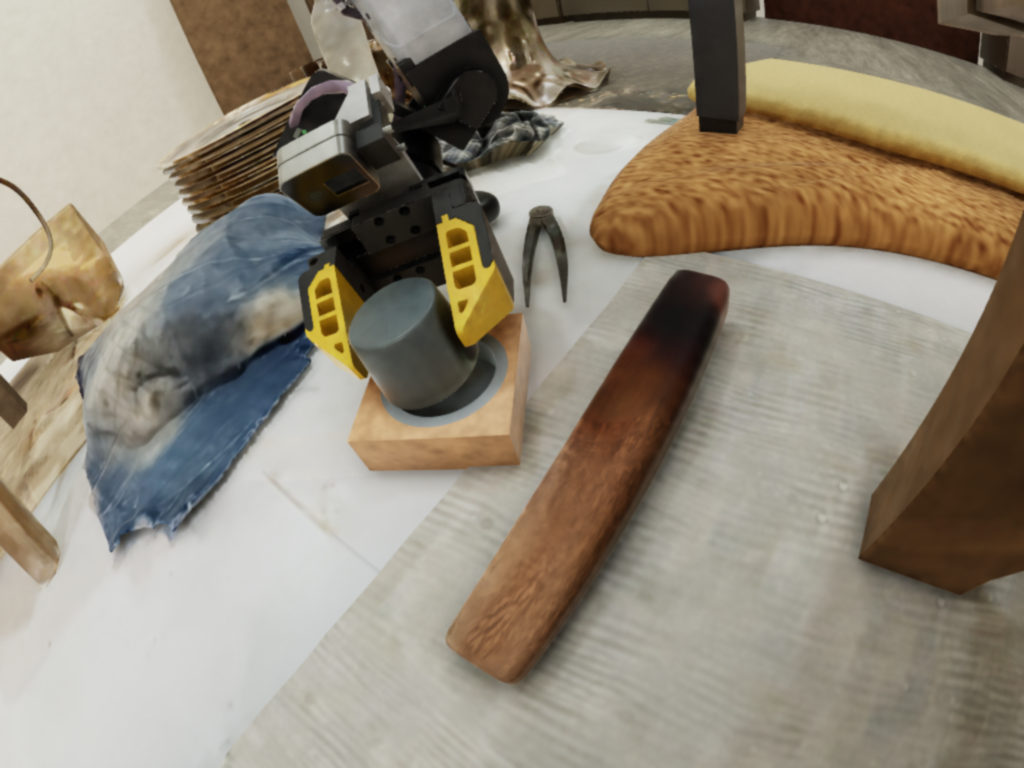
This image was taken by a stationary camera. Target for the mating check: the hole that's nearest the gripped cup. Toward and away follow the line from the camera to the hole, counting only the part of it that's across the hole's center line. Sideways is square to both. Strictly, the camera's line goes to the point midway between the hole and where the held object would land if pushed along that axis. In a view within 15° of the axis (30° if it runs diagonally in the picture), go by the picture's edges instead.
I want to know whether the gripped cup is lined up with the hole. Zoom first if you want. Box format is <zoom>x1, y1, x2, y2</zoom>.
<zoom>370, 240, 610, 480</zoom>
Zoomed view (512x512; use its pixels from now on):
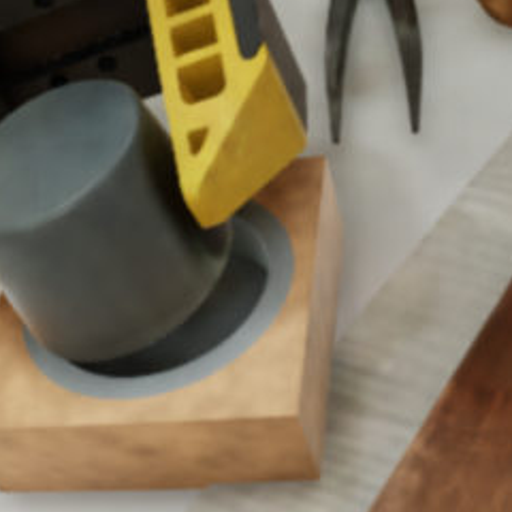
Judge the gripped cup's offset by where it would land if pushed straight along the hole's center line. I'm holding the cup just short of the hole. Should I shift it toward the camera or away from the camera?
I should shift it toward the camera.
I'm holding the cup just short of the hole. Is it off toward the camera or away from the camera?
It's off away from the camera.
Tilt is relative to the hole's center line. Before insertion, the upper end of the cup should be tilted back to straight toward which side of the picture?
Right
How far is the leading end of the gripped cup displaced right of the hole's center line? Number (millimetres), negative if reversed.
-4.7
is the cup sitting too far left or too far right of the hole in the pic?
too far left
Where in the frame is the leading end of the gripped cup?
(126, 267)
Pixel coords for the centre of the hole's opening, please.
(154, 284)
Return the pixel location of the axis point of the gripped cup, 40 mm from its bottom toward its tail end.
(48, 160)
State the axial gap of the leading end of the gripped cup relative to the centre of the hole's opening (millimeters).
4.7 mm
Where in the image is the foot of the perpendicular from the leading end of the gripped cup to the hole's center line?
(148, 272)
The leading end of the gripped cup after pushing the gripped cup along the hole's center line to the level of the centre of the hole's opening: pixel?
(132, 280)
